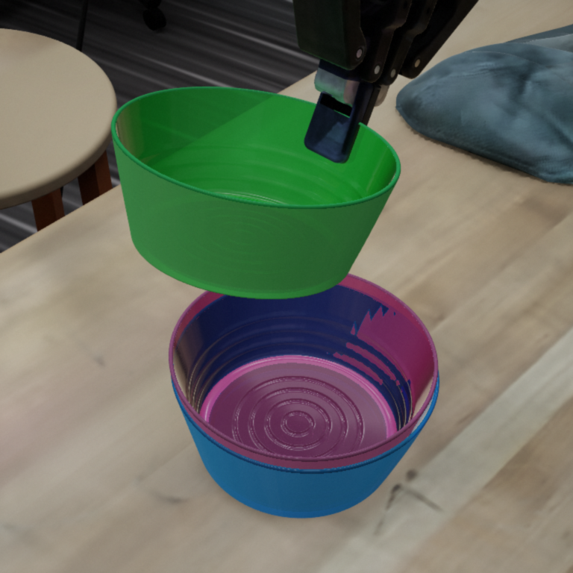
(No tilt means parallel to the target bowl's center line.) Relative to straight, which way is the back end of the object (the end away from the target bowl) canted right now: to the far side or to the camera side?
Far side
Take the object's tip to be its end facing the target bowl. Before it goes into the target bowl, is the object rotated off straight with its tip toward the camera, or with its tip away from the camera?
It's rotated with its tip toward the camera.
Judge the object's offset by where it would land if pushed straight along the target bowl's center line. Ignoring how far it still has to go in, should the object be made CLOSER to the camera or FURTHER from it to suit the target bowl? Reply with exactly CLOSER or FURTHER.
CLOSER
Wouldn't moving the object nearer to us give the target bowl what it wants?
Yes
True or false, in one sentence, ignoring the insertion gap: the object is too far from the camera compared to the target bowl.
True, it is too far from the camera.
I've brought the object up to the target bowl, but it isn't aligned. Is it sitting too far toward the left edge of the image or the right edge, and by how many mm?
The left edge, 29.6 mm
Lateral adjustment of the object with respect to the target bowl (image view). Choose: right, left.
Right
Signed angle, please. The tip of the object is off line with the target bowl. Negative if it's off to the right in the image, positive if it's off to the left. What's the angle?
6°
